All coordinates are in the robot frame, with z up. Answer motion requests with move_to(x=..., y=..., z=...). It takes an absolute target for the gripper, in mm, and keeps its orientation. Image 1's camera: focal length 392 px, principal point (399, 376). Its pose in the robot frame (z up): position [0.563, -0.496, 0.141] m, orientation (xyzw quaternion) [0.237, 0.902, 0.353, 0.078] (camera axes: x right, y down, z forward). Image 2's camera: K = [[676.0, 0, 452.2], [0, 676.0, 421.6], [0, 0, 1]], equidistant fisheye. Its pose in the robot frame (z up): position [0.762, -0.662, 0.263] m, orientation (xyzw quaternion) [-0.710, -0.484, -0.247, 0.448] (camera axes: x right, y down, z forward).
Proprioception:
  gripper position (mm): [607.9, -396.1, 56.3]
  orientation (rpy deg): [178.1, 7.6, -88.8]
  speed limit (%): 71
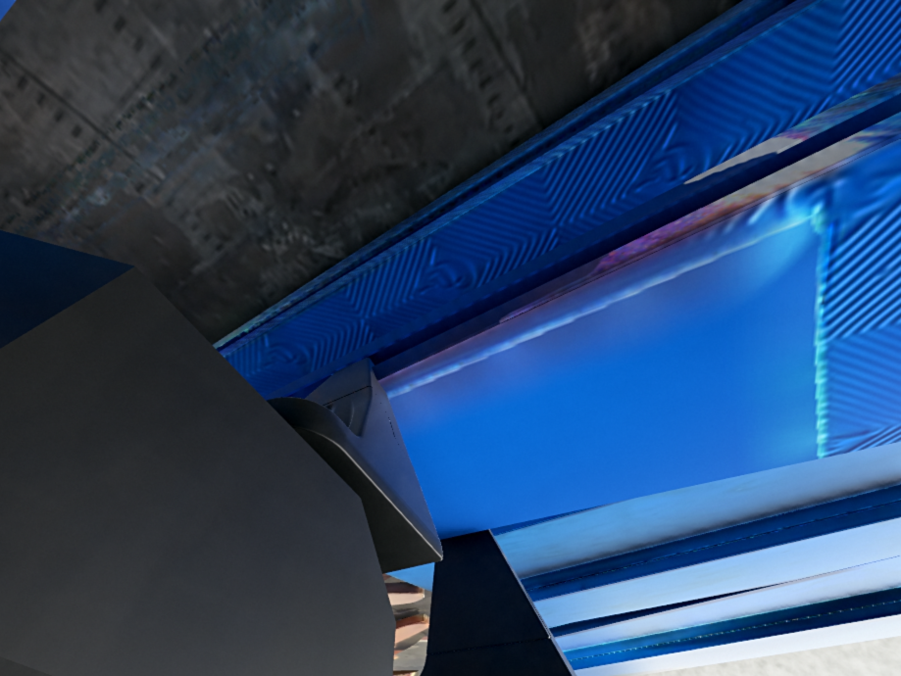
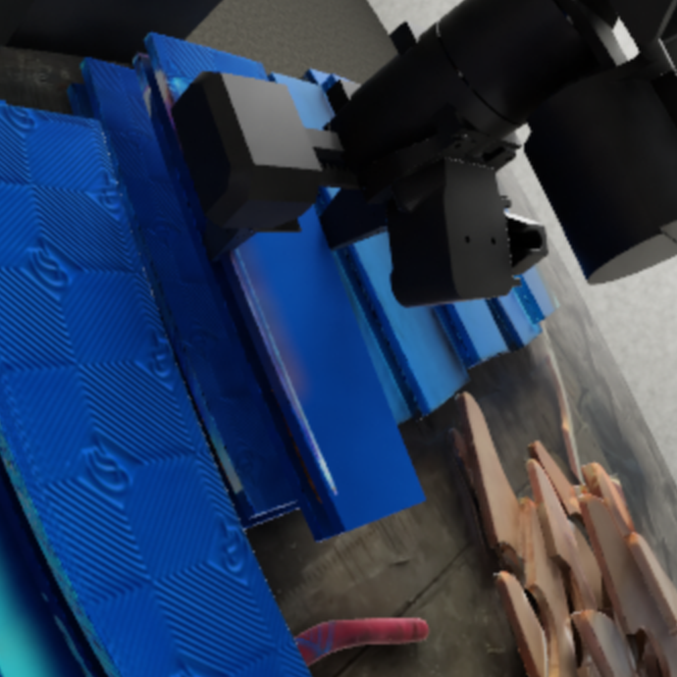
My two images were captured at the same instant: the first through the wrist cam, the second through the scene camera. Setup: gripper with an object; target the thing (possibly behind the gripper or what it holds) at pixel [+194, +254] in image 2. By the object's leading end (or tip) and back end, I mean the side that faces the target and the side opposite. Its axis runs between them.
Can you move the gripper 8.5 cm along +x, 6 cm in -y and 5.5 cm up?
move_to(x=692.9, y=-456.1, z=111.3)
